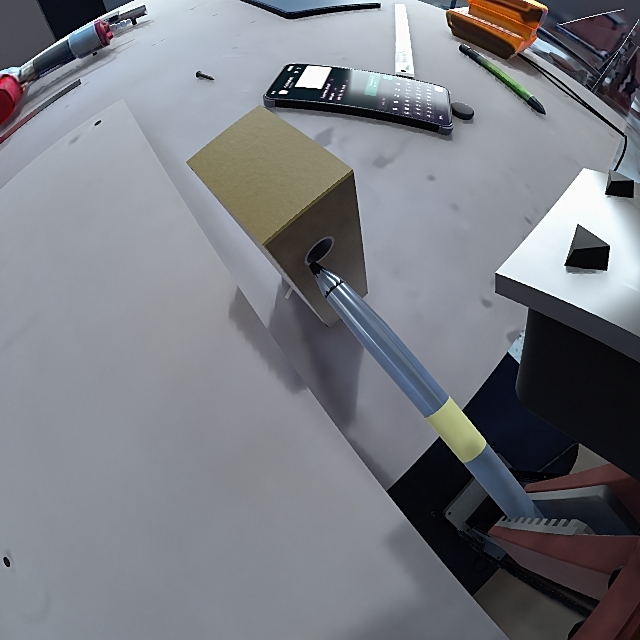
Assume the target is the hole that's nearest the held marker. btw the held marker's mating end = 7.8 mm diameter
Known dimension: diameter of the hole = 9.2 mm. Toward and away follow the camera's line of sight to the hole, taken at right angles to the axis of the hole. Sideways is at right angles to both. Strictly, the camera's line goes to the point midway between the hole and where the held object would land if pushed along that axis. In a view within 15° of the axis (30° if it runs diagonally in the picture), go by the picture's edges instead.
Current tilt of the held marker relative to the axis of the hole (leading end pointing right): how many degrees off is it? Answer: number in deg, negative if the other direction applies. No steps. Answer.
2

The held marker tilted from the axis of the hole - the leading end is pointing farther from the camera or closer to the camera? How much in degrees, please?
Closer, 4°

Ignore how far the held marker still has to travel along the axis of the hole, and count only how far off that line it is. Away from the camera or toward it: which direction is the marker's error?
Toward the camera.

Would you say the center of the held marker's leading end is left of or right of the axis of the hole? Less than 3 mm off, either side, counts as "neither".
Left

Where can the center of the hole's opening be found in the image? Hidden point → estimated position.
x=319, y=251

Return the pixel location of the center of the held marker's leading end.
x=311, y=264

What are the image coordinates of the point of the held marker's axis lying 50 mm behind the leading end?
x=433, y=402

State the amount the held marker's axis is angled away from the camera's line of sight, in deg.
71°

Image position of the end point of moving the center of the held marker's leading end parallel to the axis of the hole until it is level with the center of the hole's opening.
x=307, y=259

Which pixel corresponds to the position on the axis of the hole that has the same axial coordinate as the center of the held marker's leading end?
x=324, y=255

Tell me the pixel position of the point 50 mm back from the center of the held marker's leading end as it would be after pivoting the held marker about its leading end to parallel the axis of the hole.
x=439, y=400

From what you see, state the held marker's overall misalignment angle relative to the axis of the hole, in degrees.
5°
